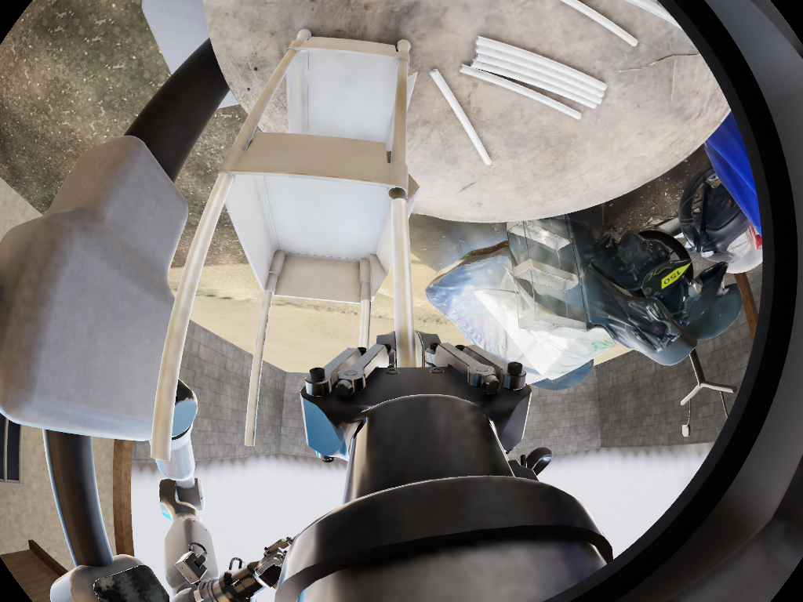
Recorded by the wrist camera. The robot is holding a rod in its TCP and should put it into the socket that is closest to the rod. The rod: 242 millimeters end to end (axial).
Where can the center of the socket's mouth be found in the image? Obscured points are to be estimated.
[397, 193]
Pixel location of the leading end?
[399, 203]
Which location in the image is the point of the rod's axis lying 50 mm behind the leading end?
[401, 251]
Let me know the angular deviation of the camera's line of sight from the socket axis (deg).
49°
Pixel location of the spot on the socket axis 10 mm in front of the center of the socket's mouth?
[396, 202]
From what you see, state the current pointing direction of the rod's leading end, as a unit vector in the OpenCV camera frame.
[-0.04, -0.92, 0.40]
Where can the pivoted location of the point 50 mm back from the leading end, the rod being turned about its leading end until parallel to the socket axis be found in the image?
[397, 251]
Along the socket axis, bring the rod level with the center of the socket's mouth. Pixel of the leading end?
[399, 200]
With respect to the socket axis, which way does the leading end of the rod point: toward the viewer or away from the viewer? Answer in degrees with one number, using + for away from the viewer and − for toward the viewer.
1
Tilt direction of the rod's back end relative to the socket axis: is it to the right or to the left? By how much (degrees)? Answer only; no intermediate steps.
right, 3°
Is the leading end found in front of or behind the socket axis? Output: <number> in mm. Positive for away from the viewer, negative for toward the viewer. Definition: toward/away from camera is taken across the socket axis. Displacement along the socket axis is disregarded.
9.7
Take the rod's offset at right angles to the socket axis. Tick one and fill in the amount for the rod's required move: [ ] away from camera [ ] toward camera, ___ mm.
Toward camera, 9.7 mm
